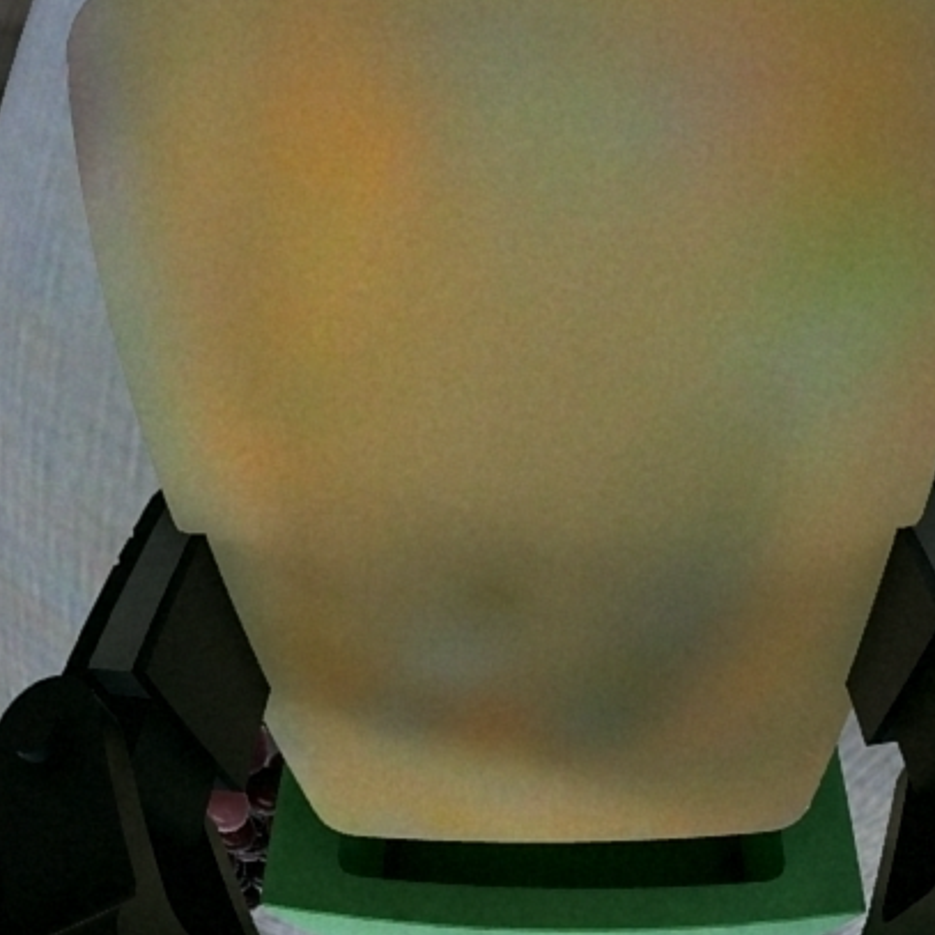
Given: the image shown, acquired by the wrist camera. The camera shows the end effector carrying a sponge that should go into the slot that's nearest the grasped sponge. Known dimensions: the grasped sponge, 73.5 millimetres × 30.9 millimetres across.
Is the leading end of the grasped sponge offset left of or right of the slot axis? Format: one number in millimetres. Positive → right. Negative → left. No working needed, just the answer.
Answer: 0.3
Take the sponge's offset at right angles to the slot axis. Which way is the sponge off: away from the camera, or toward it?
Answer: away
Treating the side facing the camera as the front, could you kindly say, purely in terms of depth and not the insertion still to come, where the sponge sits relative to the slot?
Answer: Behind it
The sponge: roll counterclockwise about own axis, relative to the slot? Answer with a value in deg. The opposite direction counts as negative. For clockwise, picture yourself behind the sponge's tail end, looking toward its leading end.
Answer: 1
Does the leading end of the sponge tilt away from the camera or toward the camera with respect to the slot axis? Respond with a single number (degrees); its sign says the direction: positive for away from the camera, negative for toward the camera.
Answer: -11
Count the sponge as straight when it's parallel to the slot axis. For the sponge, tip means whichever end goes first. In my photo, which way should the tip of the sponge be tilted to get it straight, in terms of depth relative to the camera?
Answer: Away from the camera
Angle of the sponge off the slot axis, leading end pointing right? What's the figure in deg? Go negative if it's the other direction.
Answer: 1
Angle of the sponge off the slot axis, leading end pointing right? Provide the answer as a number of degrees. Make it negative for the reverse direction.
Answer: 1
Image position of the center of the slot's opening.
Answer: (560, 795)
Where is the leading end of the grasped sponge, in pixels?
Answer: (560, 763)
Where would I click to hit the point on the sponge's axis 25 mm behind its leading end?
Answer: (553, 659)
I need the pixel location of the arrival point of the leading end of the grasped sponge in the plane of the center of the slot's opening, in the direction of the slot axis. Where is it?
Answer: (561, 786)
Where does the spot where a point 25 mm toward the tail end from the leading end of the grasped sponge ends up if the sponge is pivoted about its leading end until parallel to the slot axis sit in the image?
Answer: (558, 689)
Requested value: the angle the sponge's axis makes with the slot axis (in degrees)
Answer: 11
